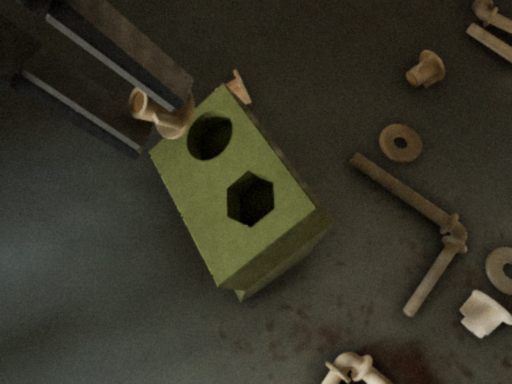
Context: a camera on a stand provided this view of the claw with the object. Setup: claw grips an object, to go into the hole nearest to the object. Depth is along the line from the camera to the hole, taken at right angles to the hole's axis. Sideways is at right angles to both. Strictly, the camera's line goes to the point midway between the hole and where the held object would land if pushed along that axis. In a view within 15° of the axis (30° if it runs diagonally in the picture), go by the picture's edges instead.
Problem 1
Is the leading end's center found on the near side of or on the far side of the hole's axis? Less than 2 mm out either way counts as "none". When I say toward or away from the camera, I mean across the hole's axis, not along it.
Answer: Far side
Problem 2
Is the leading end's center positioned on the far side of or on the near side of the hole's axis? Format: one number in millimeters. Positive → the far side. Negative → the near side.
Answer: 4
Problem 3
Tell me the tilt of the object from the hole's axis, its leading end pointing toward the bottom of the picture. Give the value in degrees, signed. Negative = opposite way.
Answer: -17.9
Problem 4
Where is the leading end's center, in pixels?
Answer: (175, 110)
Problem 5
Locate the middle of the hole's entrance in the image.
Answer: (208, 135)
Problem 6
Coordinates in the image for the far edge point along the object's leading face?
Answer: (160, 99)
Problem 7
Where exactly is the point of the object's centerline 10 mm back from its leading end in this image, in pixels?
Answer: (156, 106)
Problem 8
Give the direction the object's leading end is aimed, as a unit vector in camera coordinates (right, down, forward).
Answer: [0.62, 0.02, 0.78]
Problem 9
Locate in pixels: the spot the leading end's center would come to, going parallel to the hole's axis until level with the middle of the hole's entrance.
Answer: (204, 131)
